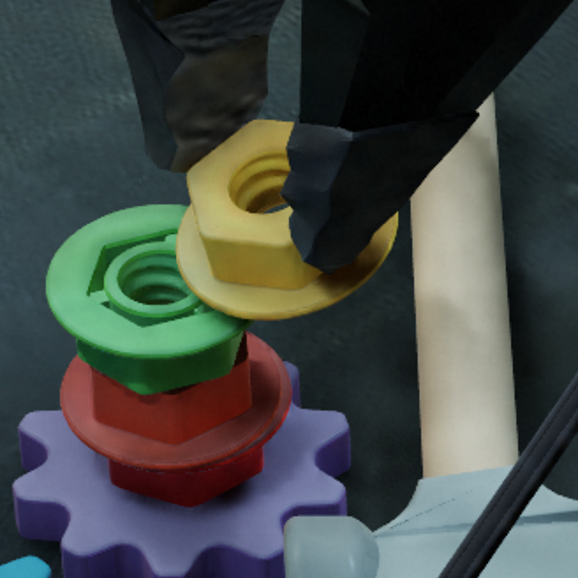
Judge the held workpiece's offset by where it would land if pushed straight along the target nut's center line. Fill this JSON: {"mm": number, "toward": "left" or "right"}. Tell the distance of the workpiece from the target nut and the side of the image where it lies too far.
{"mm": 19.9, "toward": "right"}
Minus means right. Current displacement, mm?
-19.9 mm
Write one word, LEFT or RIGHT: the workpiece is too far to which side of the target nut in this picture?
RIGHT
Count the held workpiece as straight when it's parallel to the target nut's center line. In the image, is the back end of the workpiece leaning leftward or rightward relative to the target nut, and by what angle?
Leftward, 11°
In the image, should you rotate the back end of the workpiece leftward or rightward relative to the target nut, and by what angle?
Rightward, 11°
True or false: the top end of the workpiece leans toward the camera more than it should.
True
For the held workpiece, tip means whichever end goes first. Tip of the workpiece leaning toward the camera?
No
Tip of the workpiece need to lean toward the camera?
Yes
